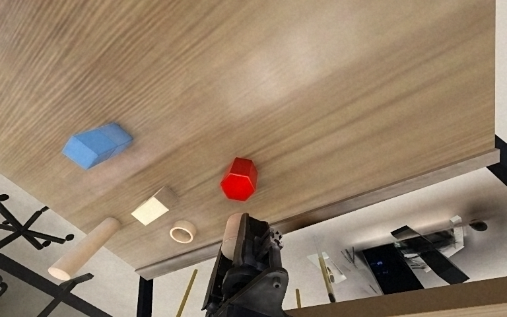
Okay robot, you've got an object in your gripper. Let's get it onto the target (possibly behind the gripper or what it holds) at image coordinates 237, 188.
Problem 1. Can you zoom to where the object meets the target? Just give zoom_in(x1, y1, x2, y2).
zoom_in(200, 150, 310, 260)
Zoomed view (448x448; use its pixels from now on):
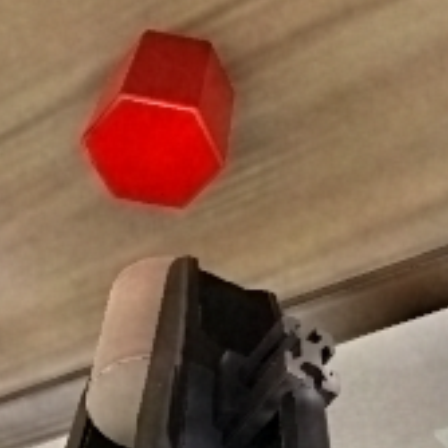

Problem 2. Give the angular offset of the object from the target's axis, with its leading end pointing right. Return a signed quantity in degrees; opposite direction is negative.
-3

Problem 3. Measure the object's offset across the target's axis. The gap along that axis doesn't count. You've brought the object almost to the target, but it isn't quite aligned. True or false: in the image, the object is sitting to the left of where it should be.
False

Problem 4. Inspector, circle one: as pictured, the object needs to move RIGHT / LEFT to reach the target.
Left

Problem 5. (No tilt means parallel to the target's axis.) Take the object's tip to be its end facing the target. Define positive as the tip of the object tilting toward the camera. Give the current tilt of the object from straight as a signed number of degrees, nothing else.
-4

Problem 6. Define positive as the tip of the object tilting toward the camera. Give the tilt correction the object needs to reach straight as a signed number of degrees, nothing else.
4

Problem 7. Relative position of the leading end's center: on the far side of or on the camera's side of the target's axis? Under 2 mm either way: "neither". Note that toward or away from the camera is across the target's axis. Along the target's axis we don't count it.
Far side

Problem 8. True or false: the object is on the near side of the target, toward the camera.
False

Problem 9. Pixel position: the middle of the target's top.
(152, 156)

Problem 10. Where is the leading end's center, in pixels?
(168, 300)

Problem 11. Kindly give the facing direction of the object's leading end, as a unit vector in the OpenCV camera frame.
[0.03, -0.40, 0.92]

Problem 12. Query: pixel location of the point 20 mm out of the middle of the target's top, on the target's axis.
(138, 203)

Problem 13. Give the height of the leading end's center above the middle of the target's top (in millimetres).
36.2 mm

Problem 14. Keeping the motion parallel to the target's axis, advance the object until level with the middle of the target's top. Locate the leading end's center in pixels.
(188, 201)

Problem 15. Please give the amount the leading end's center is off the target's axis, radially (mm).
18.7 mm
